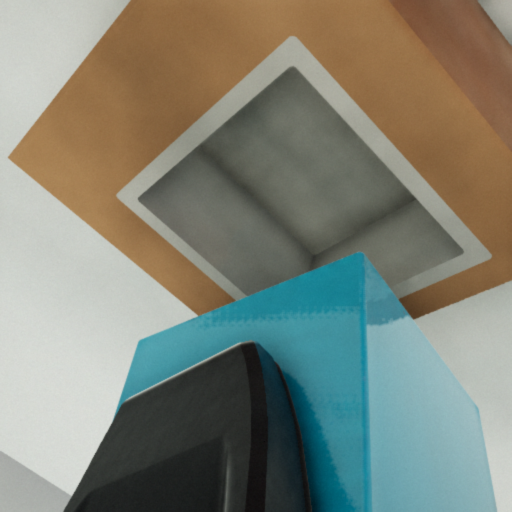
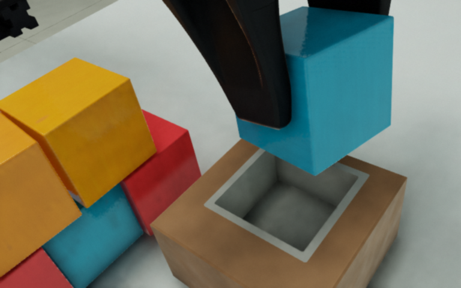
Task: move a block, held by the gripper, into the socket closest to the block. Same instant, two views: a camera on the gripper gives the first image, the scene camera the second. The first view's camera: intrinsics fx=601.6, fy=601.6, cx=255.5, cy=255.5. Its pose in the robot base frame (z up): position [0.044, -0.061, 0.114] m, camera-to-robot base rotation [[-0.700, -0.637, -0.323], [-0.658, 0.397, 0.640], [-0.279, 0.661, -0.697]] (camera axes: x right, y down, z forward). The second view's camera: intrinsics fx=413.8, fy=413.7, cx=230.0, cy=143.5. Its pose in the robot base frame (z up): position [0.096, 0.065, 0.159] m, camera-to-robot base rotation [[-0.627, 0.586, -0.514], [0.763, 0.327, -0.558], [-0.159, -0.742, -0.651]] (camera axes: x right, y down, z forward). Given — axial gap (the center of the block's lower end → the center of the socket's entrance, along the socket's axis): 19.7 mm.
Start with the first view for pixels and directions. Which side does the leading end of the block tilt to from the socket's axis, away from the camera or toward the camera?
away
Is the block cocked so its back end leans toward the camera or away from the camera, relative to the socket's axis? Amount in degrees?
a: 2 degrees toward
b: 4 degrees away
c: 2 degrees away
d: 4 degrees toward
a
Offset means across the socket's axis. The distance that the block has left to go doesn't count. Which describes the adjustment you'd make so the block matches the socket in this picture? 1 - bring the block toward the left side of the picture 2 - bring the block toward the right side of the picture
1
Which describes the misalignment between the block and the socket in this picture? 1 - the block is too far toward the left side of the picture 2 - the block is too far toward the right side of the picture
2
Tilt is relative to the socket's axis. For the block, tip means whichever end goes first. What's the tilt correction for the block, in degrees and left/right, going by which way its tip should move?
10° right
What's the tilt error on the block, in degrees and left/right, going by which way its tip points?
10° left
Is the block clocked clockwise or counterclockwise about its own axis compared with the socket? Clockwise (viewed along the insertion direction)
clockwise
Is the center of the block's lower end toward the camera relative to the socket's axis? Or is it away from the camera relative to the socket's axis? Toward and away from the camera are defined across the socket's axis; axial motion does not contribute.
away
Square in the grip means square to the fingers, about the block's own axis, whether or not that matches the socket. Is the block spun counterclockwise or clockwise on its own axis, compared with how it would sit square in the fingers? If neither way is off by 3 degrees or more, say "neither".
neither
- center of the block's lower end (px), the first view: [310, 373]
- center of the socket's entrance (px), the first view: [290, 224]
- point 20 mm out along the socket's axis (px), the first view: [258, 309]
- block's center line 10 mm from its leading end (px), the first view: [307, 429]
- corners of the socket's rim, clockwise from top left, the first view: [136, 199], [292, 63], [466, 252], [289, 333]
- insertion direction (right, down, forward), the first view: [0.28, -0.66, 0.70]
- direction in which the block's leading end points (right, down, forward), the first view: [0.11, -0.68, 0.73]
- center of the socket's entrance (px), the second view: [286, 190]
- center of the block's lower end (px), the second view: [312, 132]
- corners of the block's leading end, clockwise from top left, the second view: [239, 138], [310, 98], [391, 125], [315, 177]
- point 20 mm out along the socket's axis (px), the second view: [282, 152]
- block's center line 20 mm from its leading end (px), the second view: [308, 82]
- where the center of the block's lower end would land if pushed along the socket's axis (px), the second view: [314, 169]
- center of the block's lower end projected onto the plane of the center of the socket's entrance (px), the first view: [333, 286]
